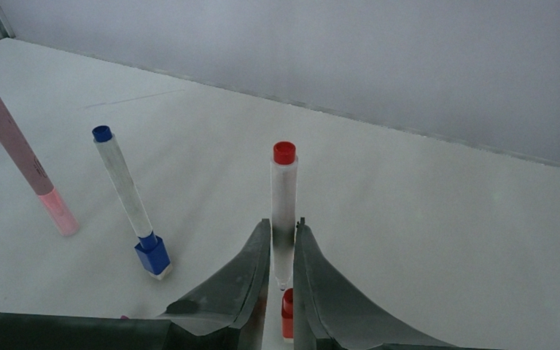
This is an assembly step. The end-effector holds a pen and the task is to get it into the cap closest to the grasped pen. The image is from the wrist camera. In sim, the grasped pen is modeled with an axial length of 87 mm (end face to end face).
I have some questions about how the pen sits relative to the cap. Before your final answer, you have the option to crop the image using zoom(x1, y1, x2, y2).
zoom(230, 240, 330, 340)
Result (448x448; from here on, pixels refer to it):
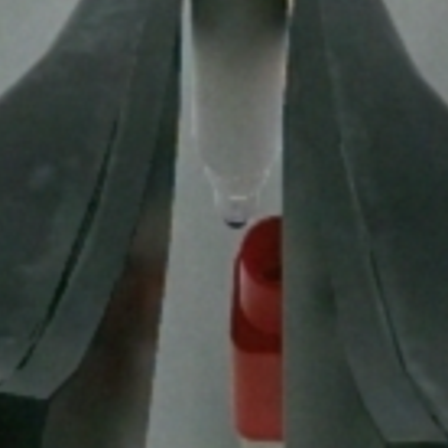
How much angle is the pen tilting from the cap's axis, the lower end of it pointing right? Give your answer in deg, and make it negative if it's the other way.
-1
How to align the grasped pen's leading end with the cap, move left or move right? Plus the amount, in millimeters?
4.8 mm right
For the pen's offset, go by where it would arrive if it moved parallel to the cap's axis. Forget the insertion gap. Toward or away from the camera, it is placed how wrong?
Too far away from the camera
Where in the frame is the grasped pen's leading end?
(236, 220)
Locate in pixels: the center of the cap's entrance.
(280, 250)
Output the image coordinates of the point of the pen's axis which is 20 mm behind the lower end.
(237, 114)
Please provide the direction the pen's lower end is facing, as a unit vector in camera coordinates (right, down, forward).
[0.00, 0.75, 0.66]
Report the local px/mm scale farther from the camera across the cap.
8.4
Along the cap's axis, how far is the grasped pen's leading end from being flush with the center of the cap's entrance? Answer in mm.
2.5 mm
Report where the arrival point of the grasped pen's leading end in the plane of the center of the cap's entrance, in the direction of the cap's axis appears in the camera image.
(236, 233)
